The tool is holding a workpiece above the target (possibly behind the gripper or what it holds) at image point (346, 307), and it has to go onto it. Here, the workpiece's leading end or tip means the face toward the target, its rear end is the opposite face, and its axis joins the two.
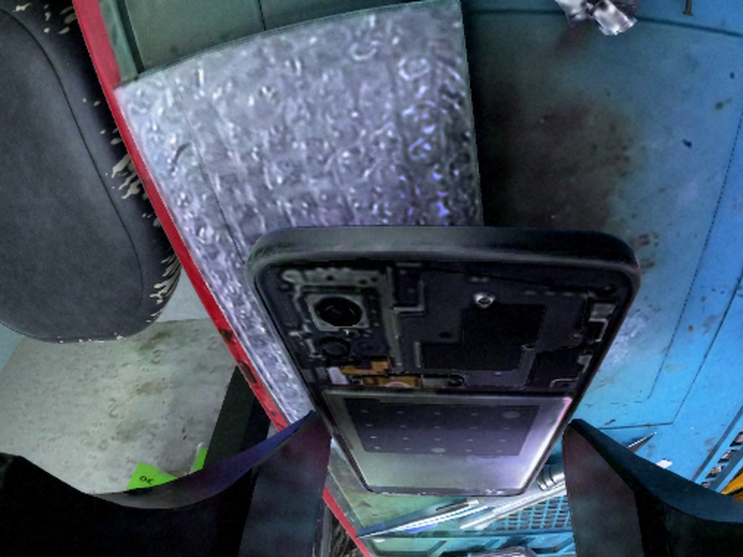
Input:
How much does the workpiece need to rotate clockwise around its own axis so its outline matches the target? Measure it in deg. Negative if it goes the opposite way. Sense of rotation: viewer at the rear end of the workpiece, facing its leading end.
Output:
-7
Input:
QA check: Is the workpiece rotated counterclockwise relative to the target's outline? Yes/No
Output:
No
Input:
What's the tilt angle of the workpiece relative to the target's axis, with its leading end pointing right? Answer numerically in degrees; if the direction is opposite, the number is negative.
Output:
-1
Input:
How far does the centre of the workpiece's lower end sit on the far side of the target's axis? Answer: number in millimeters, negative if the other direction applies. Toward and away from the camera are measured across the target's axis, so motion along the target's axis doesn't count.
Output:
16.9
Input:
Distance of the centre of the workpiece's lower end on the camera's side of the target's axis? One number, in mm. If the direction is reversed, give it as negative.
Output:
-16.9
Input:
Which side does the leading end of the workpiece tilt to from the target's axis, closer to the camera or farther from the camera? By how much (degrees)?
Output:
10° closer
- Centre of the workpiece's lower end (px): (444, 412)
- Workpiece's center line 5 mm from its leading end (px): (444, 427)
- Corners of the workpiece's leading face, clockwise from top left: (241, 225), (647, 231), (524, 482), (366, 478)
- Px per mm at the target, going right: 3.1
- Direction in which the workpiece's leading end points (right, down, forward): [0.02, -0.86, 0.51]
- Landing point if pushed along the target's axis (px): (445, 354)
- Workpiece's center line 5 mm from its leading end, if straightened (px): (444, 425)
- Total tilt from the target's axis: 10°
